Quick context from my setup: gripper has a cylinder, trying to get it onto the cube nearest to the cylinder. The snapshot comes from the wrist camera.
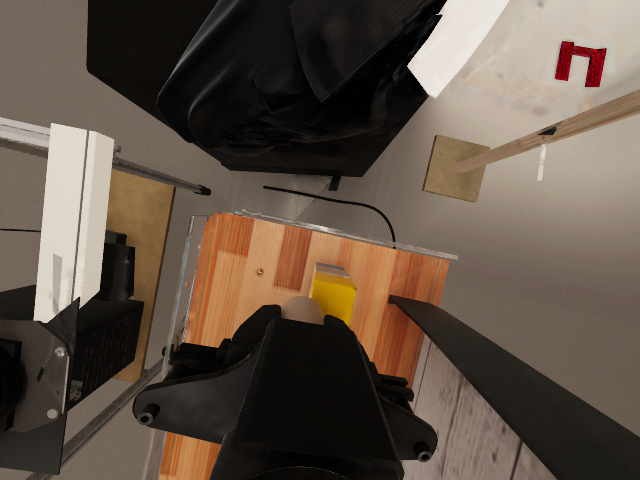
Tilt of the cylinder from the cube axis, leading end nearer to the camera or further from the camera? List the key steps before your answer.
If it were straight, the cylinder would be seen about 22° from end-on
It's seen about 31° from end-on
Its rear end leans 31 - 22 = 9° further from the camera, so its leading end points nearer to the camera
Answer: Nearer
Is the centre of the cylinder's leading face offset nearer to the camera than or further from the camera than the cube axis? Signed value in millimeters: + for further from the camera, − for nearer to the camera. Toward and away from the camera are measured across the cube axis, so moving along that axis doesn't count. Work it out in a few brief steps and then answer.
Leading end at [300, 316], cube at [332, 304]
Gap along the axis ≈ 9.7 mm
Pushed straight on, it lands at [301, 311]
Its miss has a component of 4.8 px further from the camera
Scale that way ≈ 1.44 px/mm
Offset = 4.8 / 1.44 = 3.3 mm
Answer: 3.3
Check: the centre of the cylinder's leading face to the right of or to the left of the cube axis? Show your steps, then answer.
Leading end at [300, 316], cube at [332, 304]
Gap along the axis ≈ 9.7 mm
Pushed straight on, it lands at [301, 311]
Its miss has a component of 31.0 px to the left
Scale that way ≈ 1.47 px/mm
Offset = 31.0 / 1.47 = 21.1 mm
Answer: Left
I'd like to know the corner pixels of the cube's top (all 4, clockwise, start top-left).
[314, 280], [357, 287], [349, 328], [306, 320]
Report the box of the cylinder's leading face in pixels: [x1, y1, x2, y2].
[277, 295, 323, 336]
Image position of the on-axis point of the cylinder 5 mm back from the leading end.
[300, 320]
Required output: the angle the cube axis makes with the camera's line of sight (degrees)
19 deg
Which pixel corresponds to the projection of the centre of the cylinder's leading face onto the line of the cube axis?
[333, 309]
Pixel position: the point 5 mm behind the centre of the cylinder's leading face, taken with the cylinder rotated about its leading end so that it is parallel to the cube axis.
[300, 319]
